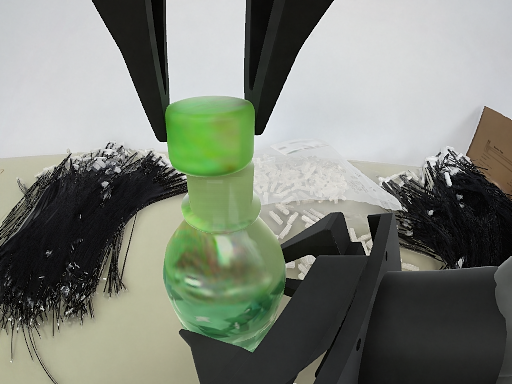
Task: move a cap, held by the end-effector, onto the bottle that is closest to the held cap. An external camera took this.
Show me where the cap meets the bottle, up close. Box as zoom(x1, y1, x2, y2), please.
zoom(130, 90, 270, 230)
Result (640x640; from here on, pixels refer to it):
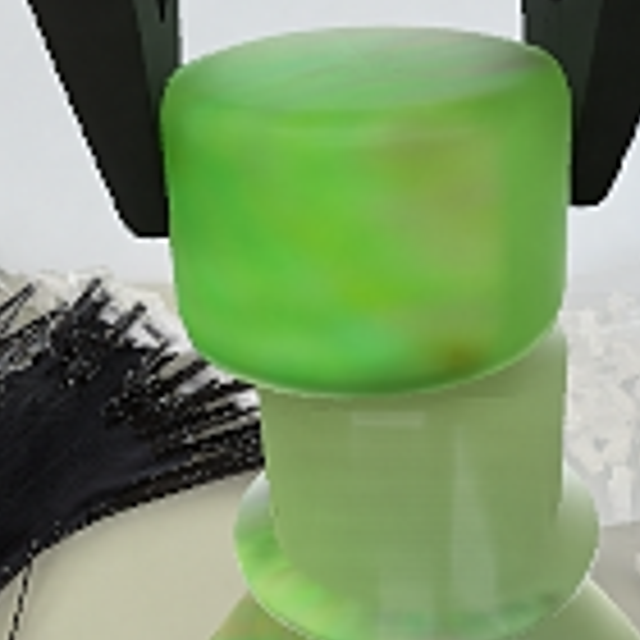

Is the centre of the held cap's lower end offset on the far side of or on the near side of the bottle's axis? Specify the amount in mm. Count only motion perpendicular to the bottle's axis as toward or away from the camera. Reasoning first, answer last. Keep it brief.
Bottom at (371, 299), bottle at (410, 340)
Gap along the axis ≈ 1.9 mm
Pushed straight on, it lands at (372, 321)
Its miss has a component of 20.6 px to the far side
Scale that way ≈ 6.05 px/mm
Offset = 20.6 / 6.05 = 3.4 mm
Final answer: Far side, 3.4 mm

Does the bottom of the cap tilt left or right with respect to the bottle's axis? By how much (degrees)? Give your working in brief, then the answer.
Bottom at (371, 299)
10 mm back along its center line: (367, 179)
If it were straight, that would be at (369, 179)
The difference has a component of 2.4 px left
At about 13.48 px/mm, that's 2.4 / 13.48 = 0.2 mm
Its tail end leans asin(0.2 / 10) = 1° that way, so its bottom points right
Final answer: Right, 1 degree

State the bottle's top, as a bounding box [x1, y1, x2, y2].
[253, 273, 567, 427]

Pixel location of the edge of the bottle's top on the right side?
(568, 338)

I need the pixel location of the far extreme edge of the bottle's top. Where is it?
(407, 273)

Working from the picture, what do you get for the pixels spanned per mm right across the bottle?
13.1

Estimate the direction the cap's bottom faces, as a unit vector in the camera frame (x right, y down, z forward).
[-0.05, 0.82, 0.57]
